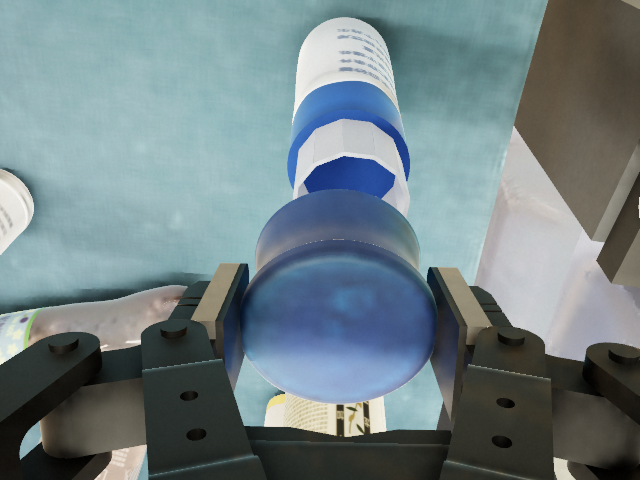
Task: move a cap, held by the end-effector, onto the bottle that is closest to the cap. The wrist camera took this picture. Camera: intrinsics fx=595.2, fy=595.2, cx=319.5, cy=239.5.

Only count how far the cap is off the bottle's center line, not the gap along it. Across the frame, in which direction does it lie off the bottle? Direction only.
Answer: left
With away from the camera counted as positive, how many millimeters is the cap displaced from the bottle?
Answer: -1.5 mm
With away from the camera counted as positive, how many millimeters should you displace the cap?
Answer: 1.5 mm
